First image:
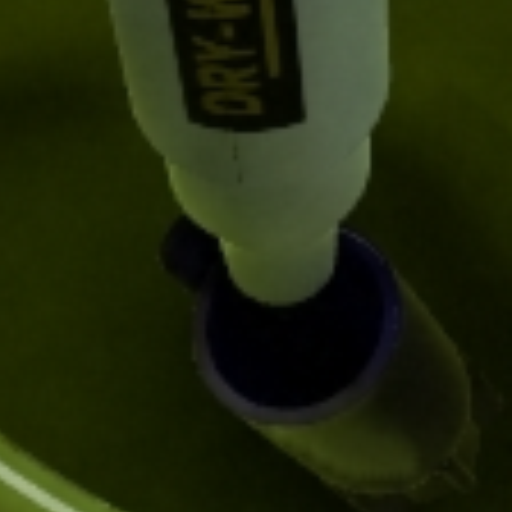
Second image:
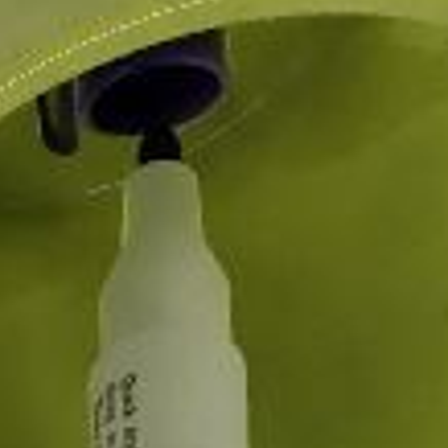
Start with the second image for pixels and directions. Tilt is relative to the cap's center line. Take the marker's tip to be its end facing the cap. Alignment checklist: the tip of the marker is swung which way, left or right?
right
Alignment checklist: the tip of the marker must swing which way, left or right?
left
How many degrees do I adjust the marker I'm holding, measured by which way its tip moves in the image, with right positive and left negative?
-4°
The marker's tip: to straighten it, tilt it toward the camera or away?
Toward, by 17°.
